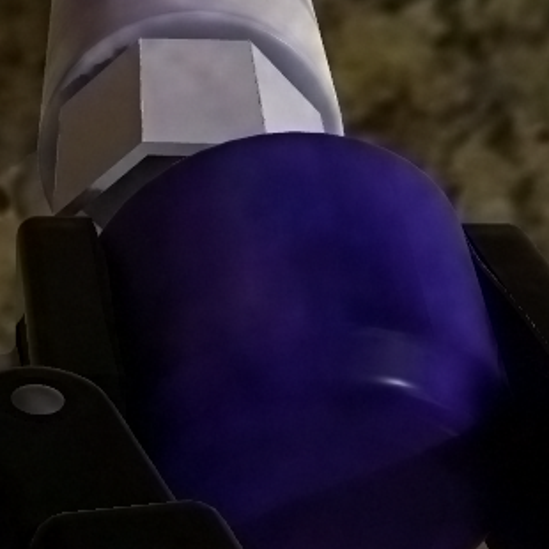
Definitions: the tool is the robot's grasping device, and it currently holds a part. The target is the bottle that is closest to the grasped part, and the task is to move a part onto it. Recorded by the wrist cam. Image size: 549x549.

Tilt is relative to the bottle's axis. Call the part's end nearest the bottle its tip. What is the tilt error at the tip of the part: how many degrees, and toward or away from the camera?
14° toward the camera
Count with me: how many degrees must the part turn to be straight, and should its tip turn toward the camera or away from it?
14 degrees, away from the camera.
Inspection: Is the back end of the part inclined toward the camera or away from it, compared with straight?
The back end is inclined 14° away from the camera.
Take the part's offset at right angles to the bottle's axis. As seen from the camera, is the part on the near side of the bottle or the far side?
near
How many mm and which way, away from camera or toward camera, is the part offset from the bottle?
3.1 mm toward the camera.
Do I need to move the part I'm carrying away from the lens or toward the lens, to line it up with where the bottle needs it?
I need to move it away from the lens.
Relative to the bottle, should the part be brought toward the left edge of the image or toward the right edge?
It should be brought toward the left edge.
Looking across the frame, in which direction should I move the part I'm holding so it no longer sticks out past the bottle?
To the left.
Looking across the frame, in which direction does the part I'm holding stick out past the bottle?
To the right.
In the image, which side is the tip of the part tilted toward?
Left
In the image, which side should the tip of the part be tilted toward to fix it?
Right
